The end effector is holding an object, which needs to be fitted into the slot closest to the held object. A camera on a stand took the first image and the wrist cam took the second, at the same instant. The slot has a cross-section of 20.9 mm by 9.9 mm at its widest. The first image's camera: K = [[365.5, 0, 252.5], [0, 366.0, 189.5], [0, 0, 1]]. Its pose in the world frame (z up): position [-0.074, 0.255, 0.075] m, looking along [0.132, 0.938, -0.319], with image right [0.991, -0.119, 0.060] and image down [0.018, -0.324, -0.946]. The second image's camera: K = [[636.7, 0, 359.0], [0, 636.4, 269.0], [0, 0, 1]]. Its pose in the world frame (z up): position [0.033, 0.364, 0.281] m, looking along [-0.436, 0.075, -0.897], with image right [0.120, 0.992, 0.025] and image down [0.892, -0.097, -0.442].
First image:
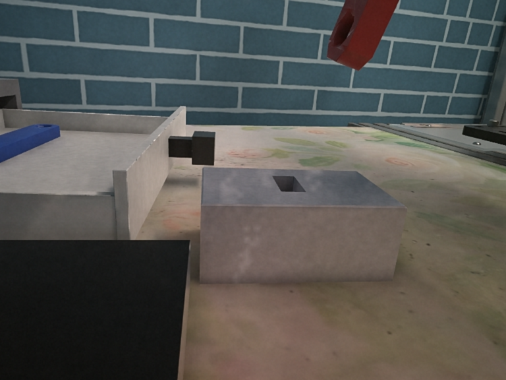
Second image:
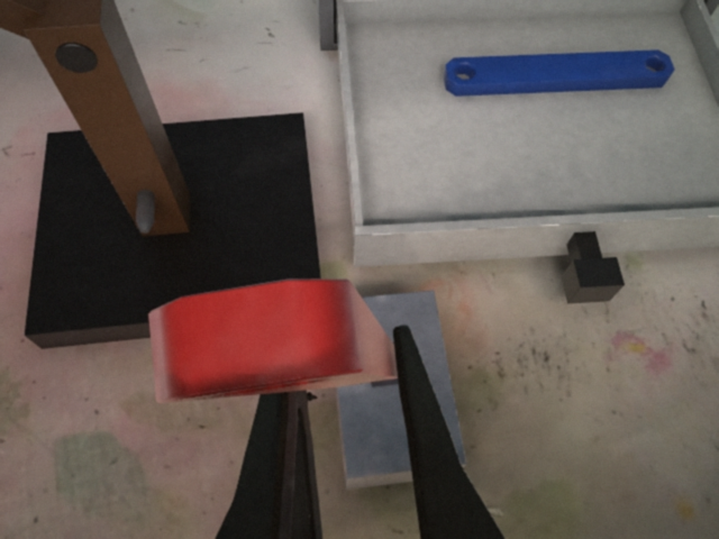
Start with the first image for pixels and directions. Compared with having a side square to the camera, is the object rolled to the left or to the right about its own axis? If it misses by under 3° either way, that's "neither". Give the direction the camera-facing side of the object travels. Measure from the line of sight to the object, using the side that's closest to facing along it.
right
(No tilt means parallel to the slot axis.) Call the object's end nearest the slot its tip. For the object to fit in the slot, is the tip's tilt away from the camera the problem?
Yes
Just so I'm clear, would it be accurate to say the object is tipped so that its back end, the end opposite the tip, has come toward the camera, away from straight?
Yes
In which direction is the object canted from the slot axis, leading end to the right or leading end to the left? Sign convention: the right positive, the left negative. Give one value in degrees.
-17
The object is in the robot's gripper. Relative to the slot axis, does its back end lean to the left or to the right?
right
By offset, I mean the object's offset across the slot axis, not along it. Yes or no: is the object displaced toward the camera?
Yes
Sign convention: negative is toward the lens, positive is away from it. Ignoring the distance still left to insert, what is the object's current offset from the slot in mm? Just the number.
-9.8
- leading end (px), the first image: (342, 64)
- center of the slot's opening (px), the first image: (288, 183)
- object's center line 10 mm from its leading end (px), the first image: (355, 33)
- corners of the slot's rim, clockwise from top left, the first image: (271, 175), (294, 176), (306, 192), (281, 191)
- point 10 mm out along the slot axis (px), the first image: (290, 159)
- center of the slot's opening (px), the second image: (395, 372)
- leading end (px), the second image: (370, 368)
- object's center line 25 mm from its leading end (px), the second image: (364, 366)
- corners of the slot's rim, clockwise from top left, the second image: (368, 363), (418, 358), (422, 381), (371, 387)
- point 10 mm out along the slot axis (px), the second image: (397, 365)
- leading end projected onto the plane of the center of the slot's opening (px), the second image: (365, 404)
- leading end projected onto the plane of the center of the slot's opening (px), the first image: (325, 195)
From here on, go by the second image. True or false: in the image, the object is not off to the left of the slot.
False
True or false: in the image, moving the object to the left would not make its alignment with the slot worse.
False
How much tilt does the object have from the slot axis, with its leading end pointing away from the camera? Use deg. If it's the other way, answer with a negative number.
17
